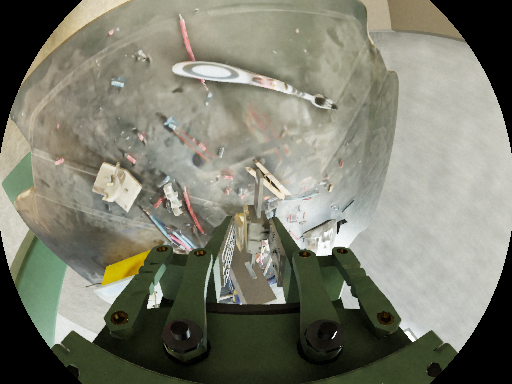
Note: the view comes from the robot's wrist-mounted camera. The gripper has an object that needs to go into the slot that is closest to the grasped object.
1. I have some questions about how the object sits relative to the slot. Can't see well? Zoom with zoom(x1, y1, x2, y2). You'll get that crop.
zoom(200, 190, 300, 290)
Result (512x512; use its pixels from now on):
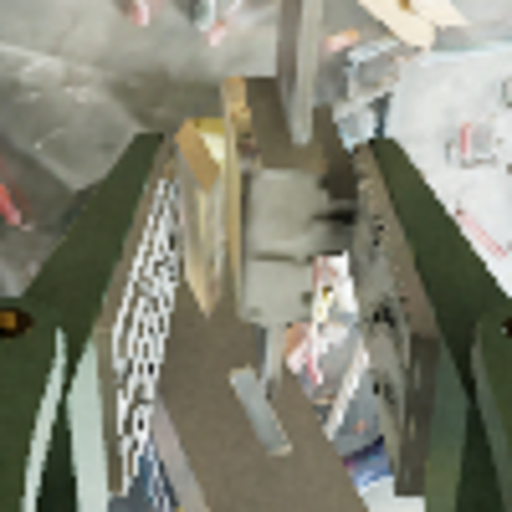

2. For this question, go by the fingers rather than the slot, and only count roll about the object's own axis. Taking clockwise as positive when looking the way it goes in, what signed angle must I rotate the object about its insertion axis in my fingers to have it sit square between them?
9°

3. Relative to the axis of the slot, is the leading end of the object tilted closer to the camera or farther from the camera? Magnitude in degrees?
6° closer

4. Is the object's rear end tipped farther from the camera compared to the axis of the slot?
Yes

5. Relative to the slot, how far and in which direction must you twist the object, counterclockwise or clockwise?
Twist it 14° counterclockwise.

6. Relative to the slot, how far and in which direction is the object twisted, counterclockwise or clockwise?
It's twisted 14° clockwise.

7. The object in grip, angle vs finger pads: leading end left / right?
Left
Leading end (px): (264, 367)
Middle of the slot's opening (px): (259, 410)
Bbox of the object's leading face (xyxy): [252, 334, 277, 402]
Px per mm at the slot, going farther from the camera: 3.6
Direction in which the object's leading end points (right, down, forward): [-0.06, 0.89, 0.45]
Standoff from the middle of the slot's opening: 0.0228 m
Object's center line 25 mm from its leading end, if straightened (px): (270, 292)
